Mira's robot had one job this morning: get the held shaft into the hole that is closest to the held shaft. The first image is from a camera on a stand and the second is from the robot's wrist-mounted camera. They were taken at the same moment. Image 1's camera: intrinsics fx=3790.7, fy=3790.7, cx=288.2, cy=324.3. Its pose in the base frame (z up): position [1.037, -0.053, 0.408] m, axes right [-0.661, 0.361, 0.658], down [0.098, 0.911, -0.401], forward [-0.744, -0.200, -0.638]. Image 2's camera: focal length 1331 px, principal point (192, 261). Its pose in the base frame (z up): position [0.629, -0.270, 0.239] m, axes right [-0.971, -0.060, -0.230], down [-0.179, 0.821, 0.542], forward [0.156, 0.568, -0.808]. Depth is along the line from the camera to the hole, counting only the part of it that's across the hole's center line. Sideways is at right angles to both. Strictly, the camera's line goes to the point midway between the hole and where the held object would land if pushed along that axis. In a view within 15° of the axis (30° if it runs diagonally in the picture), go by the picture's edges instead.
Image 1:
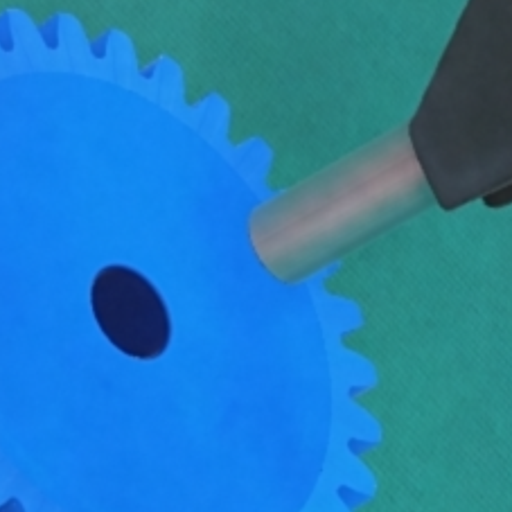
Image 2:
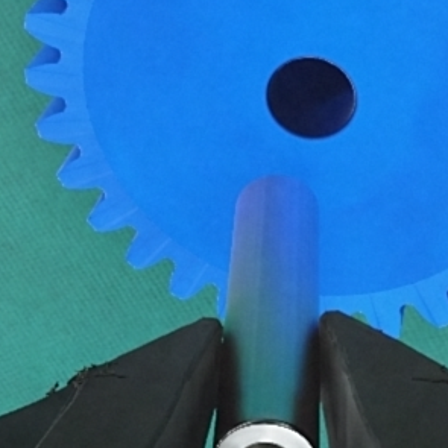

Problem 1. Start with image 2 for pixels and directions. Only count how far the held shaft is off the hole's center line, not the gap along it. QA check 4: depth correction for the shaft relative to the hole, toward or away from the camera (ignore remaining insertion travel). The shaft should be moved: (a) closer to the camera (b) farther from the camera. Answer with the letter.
a
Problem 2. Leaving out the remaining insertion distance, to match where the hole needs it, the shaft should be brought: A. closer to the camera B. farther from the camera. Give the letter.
A
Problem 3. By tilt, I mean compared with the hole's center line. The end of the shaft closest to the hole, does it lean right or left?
It leans left.
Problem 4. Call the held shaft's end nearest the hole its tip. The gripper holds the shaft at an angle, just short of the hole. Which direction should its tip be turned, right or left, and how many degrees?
Right, 8.7 degrees
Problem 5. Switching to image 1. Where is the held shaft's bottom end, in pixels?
(275, 246)
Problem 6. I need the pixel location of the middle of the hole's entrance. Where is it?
(131, 311)
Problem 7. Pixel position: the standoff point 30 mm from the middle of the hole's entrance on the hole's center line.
(268, 224)
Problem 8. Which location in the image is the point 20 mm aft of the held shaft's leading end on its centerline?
(385, 183)
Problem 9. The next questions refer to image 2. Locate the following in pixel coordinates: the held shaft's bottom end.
(277, 209)
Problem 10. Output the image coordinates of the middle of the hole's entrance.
(311, 98)
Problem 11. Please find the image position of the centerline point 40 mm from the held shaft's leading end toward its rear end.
(269, 386)
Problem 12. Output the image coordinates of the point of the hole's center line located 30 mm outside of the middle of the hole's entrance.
(277, 192)
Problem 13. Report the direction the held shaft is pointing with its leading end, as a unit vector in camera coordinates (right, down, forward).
[0.08, -0.56, 0.82]
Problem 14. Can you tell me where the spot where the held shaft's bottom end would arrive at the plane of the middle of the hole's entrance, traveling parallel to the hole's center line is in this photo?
(309, 116)
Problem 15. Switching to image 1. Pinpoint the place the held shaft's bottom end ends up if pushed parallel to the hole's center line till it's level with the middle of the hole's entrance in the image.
(140, 331)
